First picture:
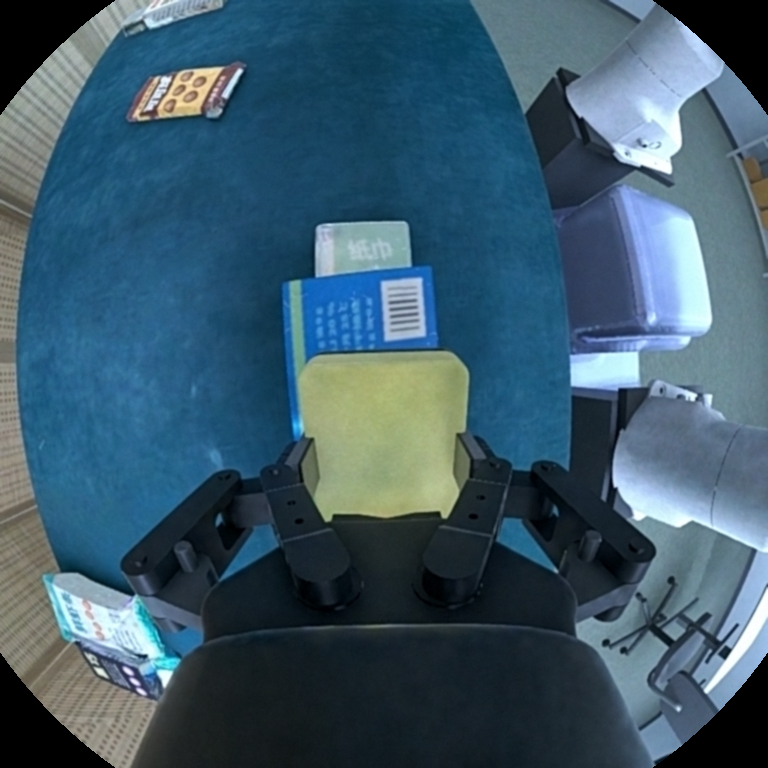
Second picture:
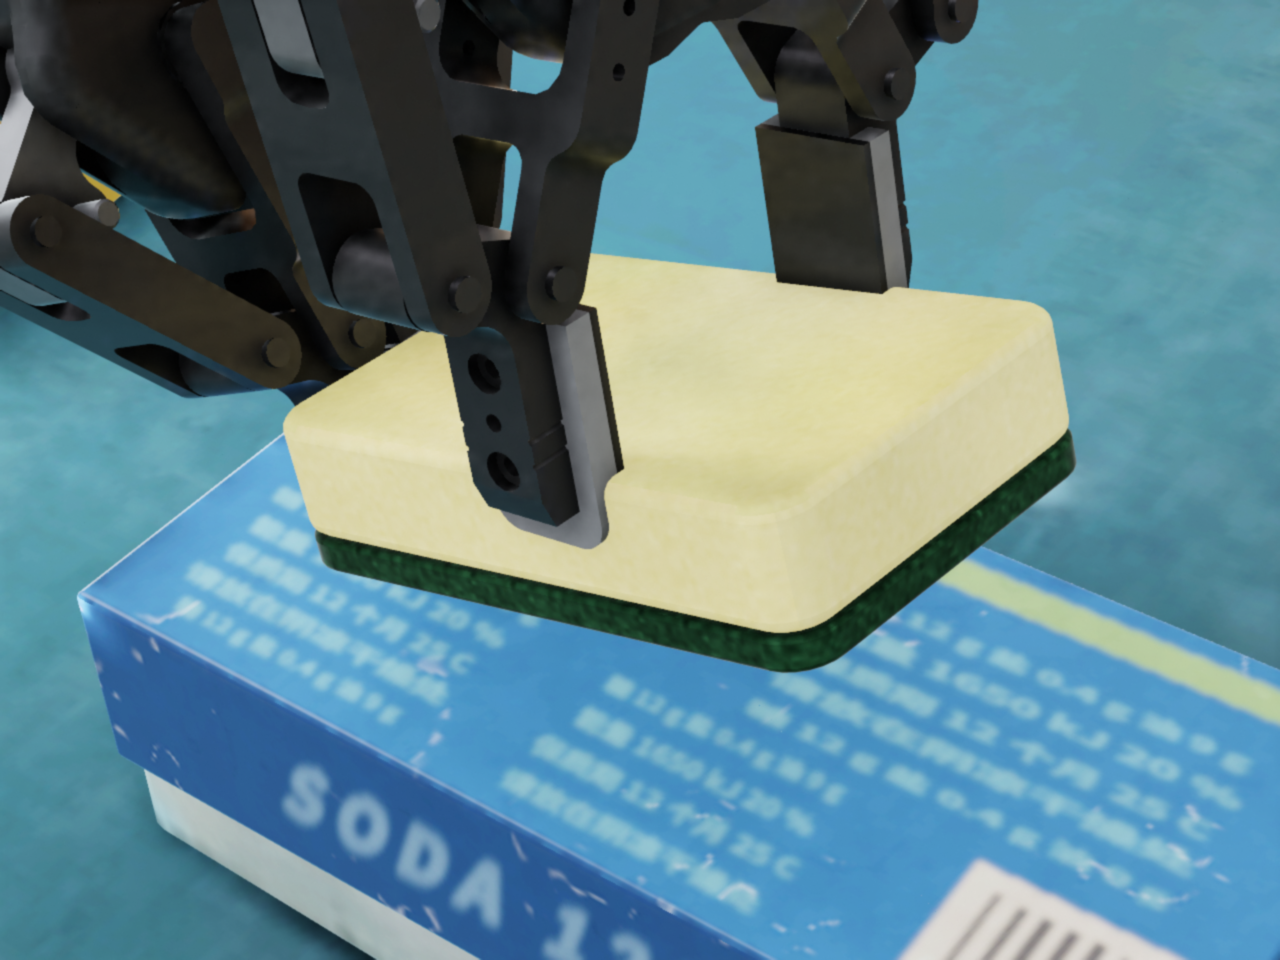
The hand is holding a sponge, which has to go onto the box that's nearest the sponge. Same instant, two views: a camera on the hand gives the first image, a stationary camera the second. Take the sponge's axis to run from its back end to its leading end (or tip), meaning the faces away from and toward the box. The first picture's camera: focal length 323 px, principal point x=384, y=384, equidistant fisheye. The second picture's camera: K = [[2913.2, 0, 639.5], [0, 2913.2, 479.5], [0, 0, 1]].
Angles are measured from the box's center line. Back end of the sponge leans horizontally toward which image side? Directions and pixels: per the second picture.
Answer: Left

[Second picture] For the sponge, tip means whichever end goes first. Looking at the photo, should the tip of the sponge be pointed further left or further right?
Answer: It should be pointed further left.

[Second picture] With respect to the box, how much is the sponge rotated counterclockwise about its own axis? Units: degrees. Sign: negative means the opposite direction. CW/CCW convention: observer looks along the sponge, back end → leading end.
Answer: -1.9

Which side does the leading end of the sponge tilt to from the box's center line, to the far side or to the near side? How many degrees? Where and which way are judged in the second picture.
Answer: 14.4° to the near side

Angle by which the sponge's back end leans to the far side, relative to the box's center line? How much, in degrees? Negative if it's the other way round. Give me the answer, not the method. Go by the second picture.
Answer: 14.4

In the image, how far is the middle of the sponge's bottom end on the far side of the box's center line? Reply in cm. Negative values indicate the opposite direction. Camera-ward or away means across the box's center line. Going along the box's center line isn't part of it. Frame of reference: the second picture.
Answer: -0.50

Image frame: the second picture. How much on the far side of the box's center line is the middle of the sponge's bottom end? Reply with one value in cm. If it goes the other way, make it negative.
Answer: -0.50
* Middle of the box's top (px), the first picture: x=370, y=435
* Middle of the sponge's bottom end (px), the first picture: x=385, y=448
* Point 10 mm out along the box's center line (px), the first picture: x=370, y=438
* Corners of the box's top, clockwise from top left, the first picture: x=281, y=275, x=432, y=265, x=448, y=563, x=317, y=578
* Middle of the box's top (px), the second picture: x=724, y=663
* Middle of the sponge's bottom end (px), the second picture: x=688, y=513
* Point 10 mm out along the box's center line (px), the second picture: x=721, y=620
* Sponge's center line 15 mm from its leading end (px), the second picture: x=668, y=430
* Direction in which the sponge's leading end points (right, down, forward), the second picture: [0.22, 0.89, 0.41]
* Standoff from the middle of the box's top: 3.83 cm
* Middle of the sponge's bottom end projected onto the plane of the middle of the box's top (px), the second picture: x=702, y=685
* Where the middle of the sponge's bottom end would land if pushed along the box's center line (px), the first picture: x=379, y=434

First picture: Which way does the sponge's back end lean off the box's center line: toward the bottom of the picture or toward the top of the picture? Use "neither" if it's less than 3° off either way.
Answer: Down

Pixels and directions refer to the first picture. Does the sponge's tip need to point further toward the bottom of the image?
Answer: Yes

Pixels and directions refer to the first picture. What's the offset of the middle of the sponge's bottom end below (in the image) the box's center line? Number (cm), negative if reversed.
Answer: -0.05

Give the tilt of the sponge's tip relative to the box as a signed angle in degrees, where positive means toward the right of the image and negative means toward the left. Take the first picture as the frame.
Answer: +4.6°
